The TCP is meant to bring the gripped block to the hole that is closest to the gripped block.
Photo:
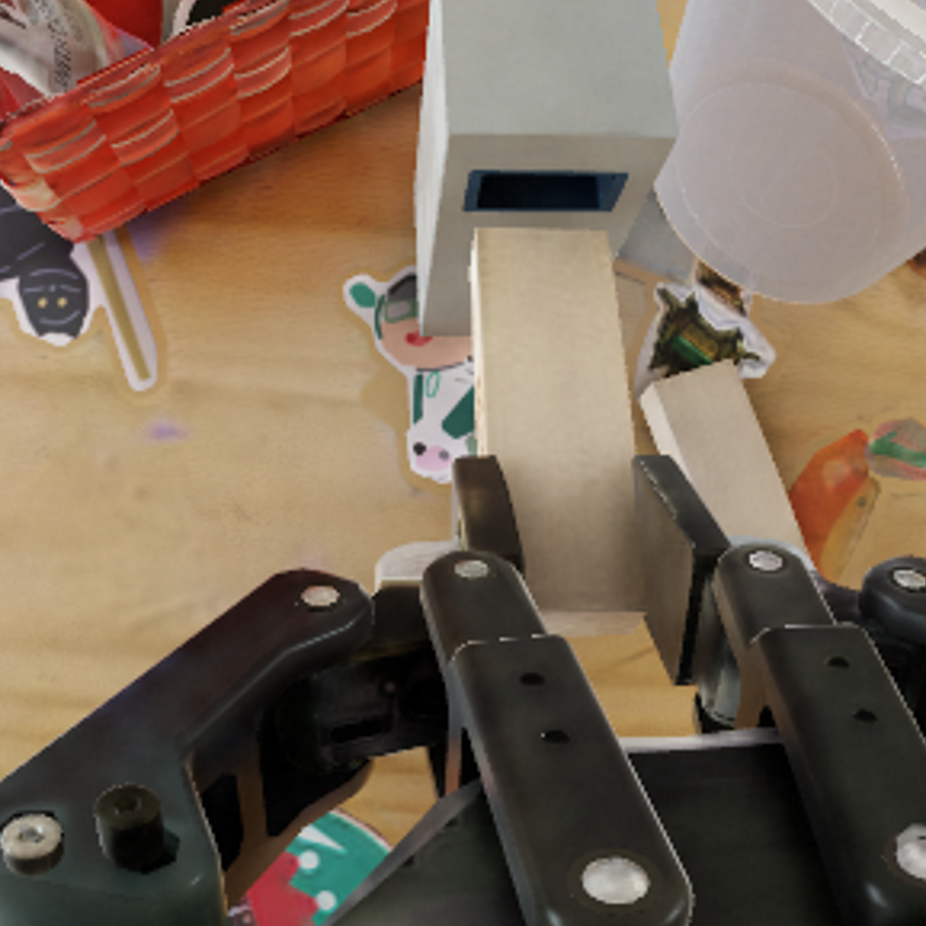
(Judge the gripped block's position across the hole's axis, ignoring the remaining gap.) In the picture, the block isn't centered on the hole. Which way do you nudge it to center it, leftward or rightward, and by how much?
Rightward, 2.3 mm

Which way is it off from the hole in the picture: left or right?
Left

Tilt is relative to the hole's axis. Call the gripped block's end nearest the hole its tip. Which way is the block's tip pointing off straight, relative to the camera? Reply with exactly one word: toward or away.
away

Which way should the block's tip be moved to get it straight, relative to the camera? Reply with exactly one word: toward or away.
toward
